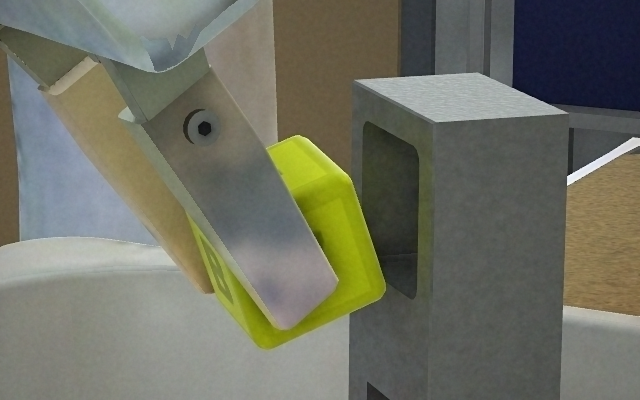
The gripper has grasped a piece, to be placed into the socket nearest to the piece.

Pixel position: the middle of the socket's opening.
[389, 208]
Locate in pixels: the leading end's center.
[347, 211]
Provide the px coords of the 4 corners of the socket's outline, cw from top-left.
[362, 118], [419, 149], [416, 303], [360, 264]
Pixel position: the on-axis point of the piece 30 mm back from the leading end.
[233, 263]
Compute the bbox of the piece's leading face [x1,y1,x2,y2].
[304, 130, 392, 294]
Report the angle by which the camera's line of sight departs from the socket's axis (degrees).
69.1°
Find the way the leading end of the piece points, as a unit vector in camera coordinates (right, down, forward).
[0.89, -0.40, 0.20]
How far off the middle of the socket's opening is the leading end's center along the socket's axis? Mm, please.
10.6 mm
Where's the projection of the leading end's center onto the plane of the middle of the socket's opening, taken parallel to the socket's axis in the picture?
[389, 208]
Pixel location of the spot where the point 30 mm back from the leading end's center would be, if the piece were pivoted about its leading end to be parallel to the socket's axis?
[227, 220]
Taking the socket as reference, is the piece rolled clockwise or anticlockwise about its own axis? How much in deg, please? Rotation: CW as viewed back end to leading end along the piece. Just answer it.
clockwise, 6.2°
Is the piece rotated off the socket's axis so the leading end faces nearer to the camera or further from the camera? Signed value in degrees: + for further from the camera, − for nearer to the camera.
-7.3
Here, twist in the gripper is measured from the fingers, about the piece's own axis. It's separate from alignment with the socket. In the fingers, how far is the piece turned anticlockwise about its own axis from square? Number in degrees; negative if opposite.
-6.3
